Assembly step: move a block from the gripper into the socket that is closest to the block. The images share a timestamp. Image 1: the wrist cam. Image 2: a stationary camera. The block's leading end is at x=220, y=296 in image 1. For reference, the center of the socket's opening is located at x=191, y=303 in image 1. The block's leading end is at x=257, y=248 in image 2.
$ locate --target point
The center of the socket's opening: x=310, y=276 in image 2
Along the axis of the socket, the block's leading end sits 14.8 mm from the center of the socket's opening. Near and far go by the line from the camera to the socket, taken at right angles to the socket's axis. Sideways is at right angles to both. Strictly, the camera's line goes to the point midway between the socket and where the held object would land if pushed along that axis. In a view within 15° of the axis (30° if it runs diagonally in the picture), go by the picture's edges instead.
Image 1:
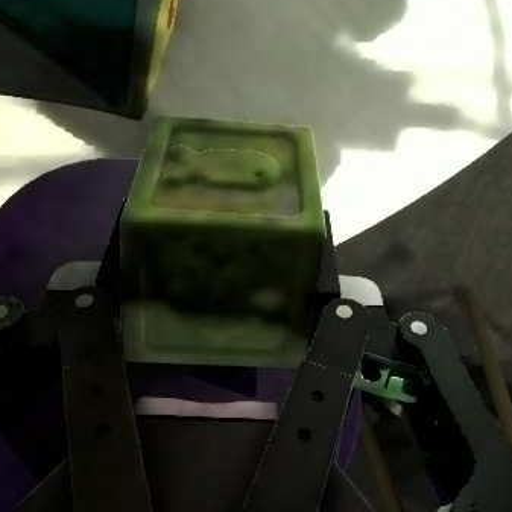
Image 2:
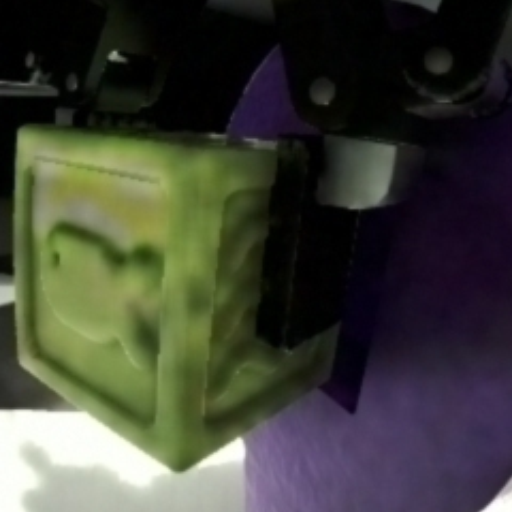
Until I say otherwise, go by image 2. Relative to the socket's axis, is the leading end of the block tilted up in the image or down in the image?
Up
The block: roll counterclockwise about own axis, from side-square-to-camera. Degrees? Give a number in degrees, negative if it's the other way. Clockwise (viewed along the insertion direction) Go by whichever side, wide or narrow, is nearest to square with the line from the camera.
-22
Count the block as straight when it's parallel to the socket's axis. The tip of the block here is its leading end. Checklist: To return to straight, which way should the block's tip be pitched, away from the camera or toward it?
The tip should be pitched 24° toward the camera.
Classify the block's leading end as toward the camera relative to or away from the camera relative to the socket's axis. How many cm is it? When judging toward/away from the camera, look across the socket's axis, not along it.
0.2 cm away
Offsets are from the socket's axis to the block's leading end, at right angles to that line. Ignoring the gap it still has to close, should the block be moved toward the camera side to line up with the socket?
Yes
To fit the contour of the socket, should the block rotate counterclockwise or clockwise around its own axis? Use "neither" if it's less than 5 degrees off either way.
neither
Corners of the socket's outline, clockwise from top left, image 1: x=136, y=221, x=258, y=272, x=256, y=399, x=100, y=345
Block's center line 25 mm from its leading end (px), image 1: x=224, y=239
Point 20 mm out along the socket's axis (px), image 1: x=218, y=267
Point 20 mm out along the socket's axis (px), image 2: x=243, y=278
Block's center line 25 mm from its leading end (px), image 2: x=189, y=261
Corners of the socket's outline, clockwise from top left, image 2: x=274, y=161, x=399, y=192, x=354, y=417, x=251, y=333
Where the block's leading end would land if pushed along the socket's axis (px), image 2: x=305, y=248
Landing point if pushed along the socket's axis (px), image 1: x=200, y=322
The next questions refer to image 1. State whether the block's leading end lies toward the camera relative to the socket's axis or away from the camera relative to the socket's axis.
Toward
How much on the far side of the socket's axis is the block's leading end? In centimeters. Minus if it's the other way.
-0.4
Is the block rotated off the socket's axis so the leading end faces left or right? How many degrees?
23 degrees right
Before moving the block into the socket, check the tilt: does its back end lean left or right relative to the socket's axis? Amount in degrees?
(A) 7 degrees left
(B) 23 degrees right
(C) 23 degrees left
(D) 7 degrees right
C
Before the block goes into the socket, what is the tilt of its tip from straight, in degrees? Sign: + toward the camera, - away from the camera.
-10°
